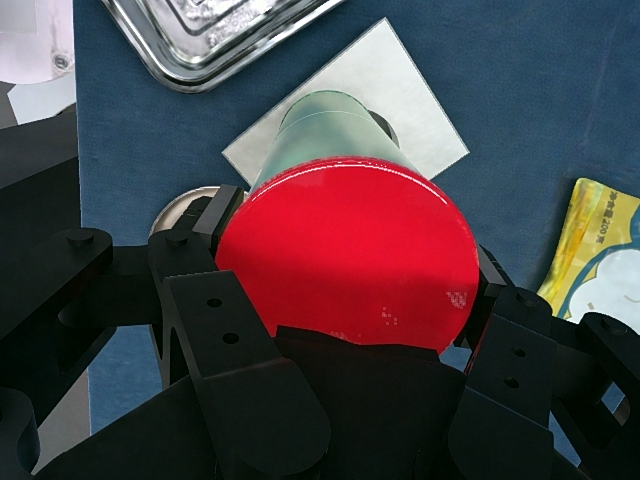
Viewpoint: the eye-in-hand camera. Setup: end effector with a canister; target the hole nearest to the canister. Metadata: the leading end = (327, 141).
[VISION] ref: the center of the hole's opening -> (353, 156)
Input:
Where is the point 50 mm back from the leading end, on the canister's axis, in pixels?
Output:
(329, 158)
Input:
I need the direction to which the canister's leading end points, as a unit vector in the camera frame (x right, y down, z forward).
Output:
[-0.01, -0.41, 0.91]
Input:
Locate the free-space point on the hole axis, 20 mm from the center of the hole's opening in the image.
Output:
(355, 162)
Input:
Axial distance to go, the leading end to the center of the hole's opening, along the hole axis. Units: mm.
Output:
Hard to tell from nearly end-on: probably 0 to 26 mm. A side view would help.
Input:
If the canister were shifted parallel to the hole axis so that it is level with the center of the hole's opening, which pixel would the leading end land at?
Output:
(326, 137)
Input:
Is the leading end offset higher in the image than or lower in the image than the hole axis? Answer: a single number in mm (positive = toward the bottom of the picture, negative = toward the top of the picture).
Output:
-14
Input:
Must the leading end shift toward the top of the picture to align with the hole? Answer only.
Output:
No
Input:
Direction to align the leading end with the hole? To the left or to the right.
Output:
Right
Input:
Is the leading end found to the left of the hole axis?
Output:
Yes
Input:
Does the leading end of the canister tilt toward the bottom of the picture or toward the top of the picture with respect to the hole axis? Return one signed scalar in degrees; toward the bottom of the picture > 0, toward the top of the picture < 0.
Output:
0
